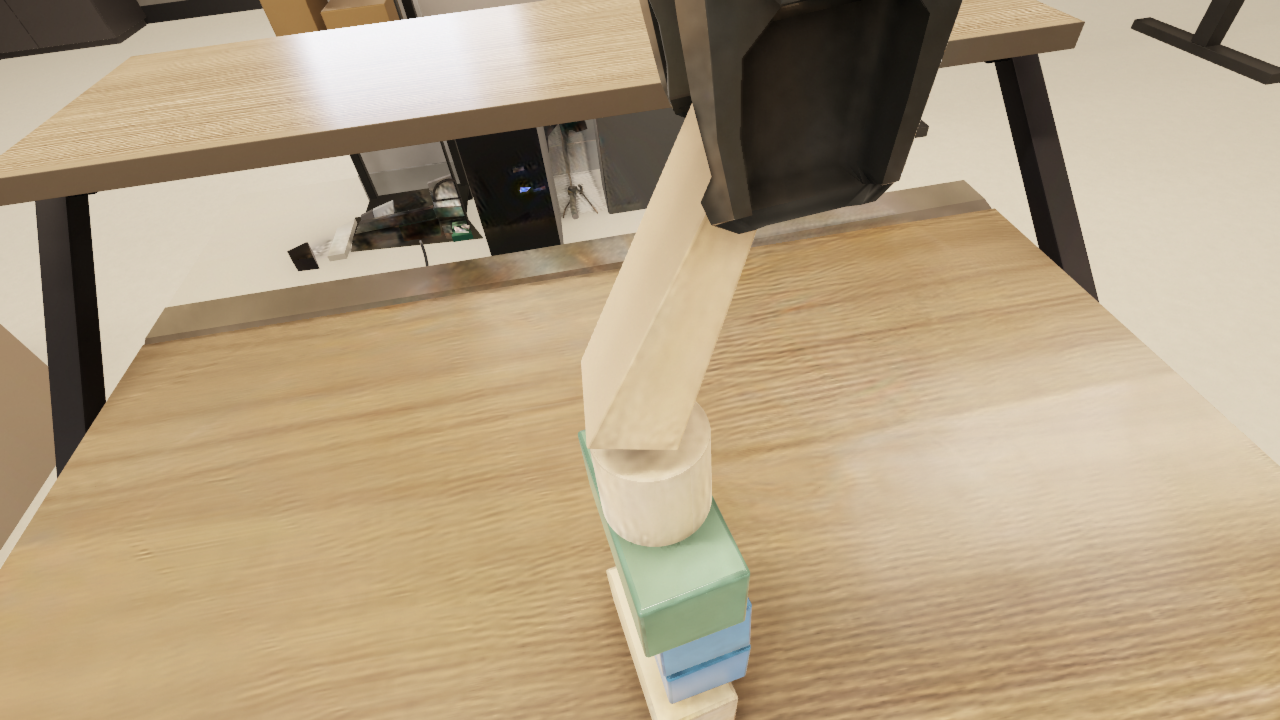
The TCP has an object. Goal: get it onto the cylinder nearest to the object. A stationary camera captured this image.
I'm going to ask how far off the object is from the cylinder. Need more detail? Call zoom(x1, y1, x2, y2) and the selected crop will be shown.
zoom(360, 240, 840, 720)
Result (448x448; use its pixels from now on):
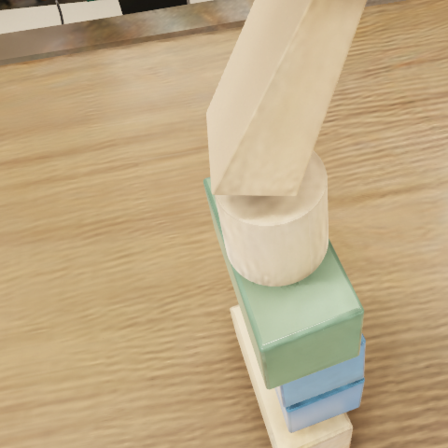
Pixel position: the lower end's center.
(244, 154)
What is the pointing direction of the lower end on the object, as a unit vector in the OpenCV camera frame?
[-0.27, 0.72, 0.65]
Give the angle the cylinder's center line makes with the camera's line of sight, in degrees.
38.3 deg
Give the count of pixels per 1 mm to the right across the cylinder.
3.9
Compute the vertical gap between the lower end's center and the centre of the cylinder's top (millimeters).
7.3 mm
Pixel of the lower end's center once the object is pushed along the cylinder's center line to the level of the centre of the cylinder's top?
(247, 172)
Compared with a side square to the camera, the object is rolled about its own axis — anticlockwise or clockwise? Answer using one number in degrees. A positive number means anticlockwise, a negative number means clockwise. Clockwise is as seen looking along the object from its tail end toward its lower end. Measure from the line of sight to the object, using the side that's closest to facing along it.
+20.7
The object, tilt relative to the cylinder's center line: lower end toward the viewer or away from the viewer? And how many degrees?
toward, 1.0 deg
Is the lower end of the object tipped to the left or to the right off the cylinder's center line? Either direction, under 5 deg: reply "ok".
left
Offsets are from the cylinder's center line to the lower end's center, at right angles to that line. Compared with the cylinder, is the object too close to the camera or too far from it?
Too far
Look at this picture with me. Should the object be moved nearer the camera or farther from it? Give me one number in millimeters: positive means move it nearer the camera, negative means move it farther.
+2.2 mm
